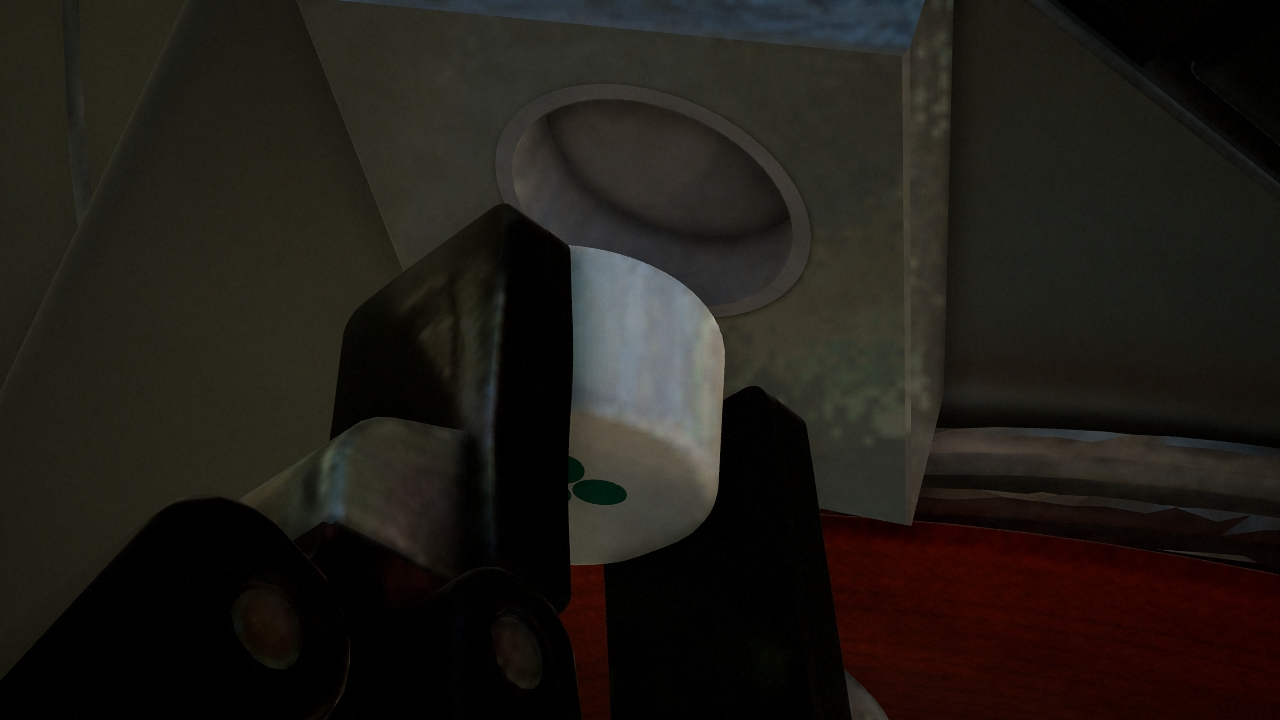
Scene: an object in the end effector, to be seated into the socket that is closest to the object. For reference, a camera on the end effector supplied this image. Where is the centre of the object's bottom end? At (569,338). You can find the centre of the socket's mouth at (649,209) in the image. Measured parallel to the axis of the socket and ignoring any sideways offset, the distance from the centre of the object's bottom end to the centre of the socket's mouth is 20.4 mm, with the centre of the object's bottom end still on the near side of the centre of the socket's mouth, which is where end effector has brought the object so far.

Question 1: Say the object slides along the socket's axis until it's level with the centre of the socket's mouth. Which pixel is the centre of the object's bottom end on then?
(634,188)
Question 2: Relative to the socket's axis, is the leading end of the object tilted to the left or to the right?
left
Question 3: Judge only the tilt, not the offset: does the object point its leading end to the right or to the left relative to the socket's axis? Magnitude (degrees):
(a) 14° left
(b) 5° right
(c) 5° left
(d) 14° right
a
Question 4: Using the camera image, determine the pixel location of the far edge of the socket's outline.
(615,289)
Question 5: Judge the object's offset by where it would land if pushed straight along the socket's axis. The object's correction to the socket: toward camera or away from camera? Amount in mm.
Away from camera, 2.2 mm.
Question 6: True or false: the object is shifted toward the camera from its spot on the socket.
True
